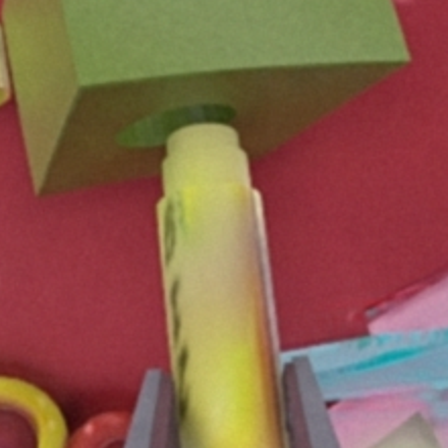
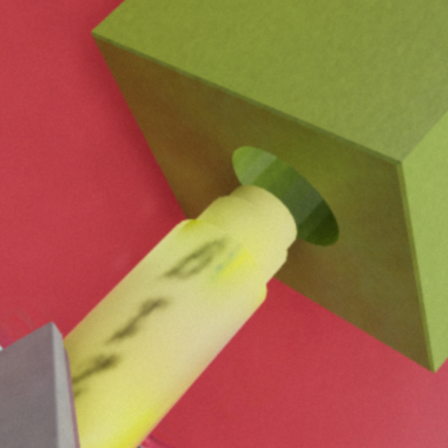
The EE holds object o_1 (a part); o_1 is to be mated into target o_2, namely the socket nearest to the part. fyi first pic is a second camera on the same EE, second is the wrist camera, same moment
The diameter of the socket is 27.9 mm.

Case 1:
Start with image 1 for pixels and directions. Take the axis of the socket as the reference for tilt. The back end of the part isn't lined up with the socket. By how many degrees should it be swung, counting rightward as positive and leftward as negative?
+7.1°
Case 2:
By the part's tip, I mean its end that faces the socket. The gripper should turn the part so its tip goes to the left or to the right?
So the tip goes to the left.
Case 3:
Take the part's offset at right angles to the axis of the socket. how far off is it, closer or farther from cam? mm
farther, 9 mm
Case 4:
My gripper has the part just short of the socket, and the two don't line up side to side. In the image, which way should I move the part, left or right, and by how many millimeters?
Left, 5 mm
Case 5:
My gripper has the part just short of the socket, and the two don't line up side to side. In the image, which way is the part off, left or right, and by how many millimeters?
Right, 5 mm
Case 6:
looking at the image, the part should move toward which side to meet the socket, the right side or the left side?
the left side
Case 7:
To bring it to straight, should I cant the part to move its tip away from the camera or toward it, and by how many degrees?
Tip toward the camera, 11.9°
